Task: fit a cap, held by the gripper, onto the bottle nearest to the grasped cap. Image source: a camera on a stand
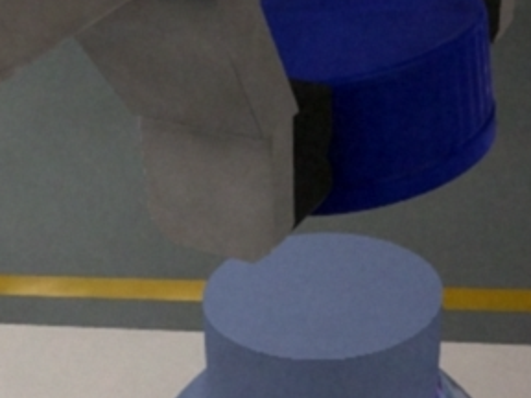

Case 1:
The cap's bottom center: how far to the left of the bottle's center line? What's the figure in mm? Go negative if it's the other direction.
-2.7
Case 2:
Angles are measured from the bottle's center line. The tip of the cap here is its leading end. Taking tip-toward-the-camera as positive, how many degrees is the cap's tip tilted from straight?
3 degrees
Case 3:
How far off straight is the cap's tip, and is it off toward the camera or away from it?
3°, toward the camera
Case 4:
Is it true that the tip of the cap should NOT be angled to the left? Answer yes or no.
no
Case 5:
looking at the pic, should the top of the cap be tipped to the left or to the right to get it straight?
right
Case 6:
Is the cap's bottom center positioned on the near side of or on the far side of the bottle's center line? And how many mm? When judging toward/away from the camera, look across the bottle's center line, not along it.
Far side, 1.2 mm
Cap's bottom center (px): [340, 146]
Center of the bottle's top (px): [319, 291]
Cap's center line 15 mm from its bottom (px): [327, 45]
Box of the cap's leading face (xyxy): [196, 84, 496, 217]
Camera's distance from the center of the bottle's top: 19.9 cm
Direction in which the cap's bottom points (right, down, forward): [0.25, 0.82, 0.51]
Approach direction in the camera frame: [0.15, 0.80, 0.58]
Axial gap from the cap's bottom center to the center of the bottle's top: 23.6 mm
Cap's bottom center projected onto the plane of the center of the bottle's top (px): [338, 286]
